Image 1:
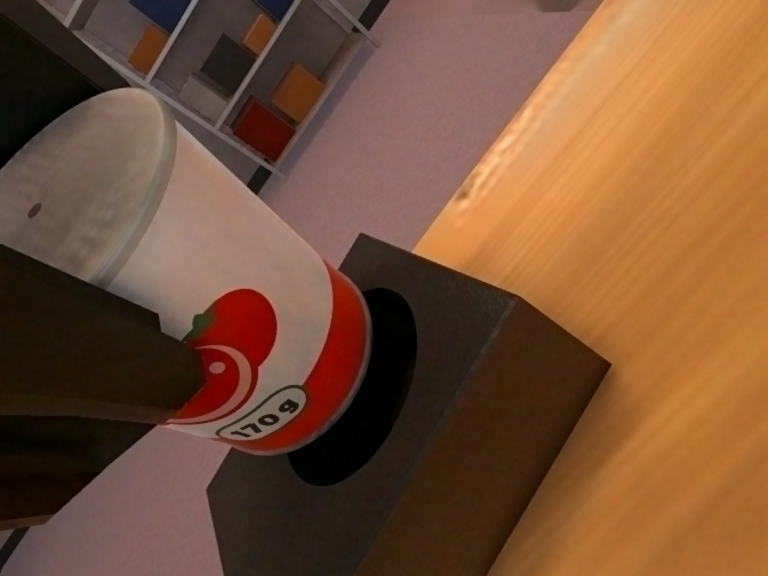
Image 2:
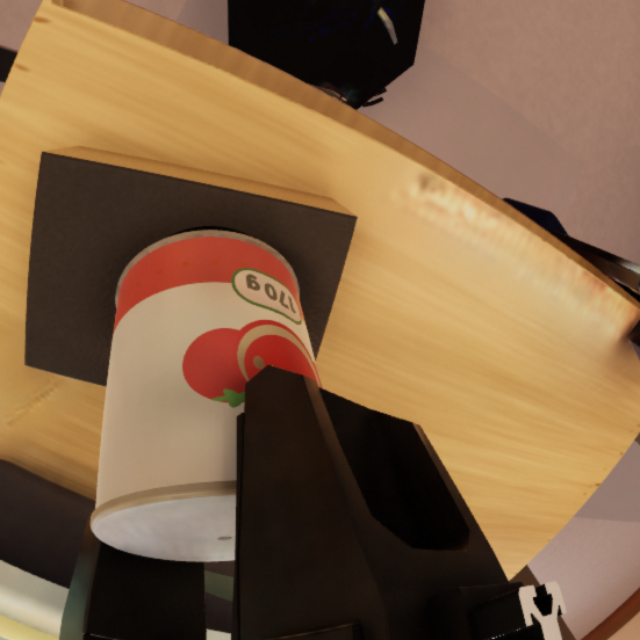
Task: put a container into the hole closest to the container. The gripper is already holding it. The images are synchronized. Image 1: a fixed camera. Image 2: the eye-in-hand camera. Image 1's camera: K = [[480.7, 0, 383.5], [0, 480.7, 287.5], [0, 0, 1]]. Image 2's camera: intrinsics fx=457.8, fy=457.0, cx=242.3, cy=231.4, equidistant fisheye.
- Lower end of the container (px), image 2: (207, 302)
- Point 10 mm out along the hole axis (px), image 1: (309, 363)
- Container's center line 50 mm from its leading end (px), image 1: (92, 243)
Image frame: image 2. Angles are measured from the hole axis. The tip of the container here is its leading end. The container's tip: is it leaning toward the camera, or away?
toward
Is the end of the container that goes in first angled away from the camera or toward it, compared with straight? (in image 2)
toward
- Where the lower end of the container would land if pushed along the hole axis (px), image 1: (329, 372)
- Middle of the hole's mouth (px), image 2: (211, 308)
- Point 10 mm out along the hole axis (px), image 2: (209, 323)
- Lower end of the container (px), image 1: (285, 353)
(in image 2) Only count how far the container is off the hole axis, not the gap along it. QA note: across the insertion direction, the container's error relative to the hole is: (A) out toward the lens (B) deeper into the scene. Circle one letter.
A
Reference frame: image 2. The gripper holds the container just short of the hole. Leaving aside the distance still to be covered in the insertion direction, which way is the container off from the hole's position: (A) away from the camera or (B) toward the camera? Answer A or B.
B
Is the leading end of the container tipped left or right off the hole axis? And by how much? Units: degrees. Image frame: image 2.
Left, 7°
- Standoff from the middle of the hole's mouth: 13.0 mm
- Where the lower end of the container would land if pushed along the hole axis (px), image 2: (210, 284)
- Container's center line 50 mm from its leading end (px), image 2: (220, 494)
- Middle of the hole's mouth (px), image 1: (343, 378)
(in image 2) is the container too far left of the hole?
yes
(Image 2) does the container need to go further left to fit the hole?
no
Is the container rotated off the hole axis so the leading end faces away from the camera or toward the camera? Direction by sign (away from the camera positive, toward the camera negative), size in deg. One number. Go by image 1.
24
